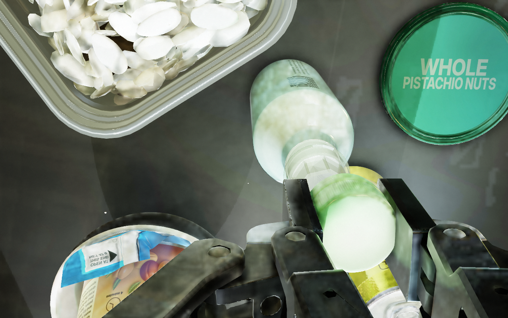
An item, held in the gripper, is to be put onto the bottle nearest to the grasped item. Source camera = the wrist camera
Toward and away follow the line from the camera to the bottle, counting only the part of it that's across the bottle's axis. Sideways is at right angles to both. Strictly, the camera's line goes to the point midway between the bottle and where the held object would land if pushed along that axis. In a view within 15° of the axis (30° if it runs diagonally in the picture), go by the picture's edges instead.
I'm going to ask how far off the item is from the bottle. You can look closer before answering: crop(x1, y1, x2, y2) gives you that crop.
crop(280, 110, 430, 260)
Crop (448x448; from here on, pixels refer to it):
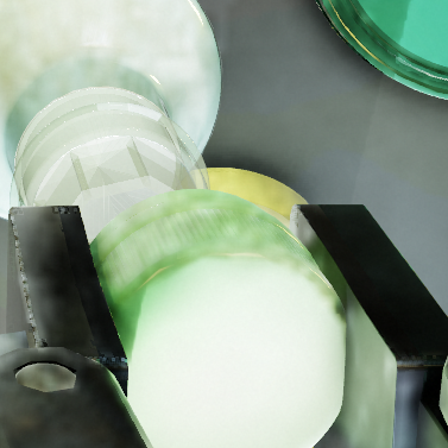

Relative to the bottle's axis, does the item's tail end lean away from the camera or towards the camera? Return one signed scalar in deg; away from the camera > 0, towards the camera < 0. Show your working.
If it were straight, the item would be seen about 27° from end-on
It's seen about 24° from end-on
Its tail end leans 27 - 24 = 3° towards the camera, so its leading end points away from the camera
=> -3

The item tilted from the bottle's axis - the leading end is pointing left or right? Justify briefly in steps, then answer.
Leading end at [188, 302]
10 mm back along its center line: [208, 338]
If it were straight, that would be at [206, 345]
The difference has a component of 4.0 px right
At about 10.21 px/mm, that's 4.0 / 10.21 = 0.4 mm
Its tail end leans asin(0.4 / 10) = 2° that way, so its leading end points left
=> Left

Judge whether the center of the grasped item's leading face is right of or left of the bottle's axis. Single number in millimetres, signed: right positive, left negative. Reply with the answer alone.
4.1

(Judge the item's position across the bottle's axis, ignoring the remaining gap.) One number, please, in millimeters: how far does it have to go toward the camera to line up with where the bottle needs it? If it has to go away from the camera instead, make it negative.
-3.0 mm

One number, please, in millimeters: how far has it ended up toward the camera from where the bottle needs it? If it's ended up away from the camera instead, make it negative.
+3.0 mm
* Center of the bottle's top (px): [131, 257]
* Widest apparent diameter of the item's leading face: 240 px
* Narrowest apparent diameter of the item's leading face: 220 px
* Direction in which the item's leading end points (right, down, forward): [-0.03, -0.27, 0.96]
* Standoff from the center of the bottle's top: 21.9 mm
